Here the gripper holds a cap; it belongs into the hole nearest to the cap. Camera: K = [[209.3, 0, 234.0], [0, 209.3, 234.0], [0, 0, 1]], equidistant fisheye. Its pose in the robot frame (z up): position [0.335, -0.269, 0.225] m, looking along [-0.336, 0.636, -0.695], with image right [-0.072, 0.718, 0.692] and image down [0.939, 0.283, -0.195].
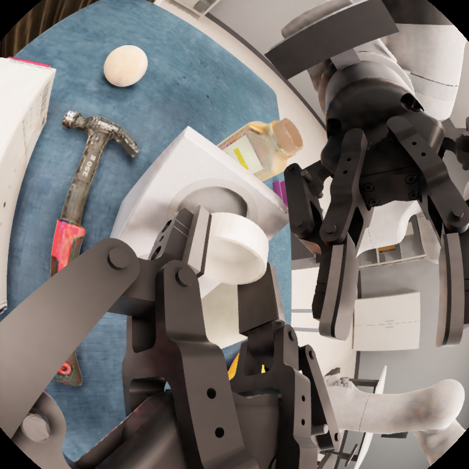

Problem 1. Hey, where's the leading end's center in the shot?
[230, 239]
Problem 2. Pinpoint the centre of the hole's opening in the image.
[212, 221]
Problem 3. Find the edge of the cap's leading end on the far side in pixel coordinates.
[234, 261]
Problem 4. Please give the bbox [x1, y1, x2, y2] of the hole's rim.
[174, 186, 250, 249]
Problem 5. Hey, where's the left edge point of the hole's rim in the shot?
[175, 227]
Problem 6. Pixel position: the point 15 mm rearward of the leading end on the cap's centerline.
[223, 263]
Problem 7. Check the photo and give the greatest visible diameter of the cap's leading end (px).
77 px
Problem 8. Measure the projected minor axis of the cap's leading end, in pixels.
48 px
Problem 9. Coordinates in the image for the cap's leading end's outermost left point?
[194, 235]
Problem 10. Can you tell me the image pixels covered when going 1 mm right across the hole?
1.7
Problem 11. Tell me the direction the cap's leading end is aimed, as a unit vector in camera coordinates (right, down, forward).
[0.20, -0.74, 0.64]
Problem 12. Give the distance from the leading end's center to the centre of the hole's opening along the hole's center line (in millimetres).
17 mm
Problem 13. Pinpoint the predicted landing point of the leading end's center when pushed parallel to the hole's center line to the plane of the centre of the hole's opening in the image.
[226, 221]
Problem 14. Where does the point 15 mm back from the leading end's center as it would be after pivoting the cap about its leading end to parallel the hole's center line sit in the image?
[234, 260]
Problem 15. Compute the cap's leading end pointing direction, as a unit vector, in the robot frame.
[-0.93, 0.34, -0.16]
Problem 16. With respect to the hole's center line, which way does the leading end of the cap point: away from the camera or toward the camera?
Toward
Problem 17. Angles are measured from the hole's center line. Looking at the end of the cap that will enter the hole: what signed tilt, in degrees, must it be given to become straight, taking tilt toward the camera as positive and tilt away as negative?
-9.2°
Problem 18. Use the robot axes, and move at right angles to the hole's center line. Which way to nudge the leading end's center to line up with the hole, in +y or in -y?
-y
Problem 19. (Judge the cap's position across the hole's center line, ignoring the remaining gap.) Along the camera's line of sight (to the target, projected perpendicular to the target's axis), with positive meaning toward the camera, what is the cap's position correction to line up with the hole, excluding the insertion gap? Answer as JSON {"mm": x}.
{"mm": 2}
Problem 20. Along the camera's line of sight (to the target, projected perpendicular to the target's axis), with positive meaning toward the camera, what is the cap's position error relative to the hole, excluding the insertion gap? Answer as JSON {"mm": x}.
{"mm": -2}
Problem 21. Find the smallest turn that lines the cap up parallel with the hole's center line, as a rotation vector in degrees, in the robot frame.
[-8, -20, 5]
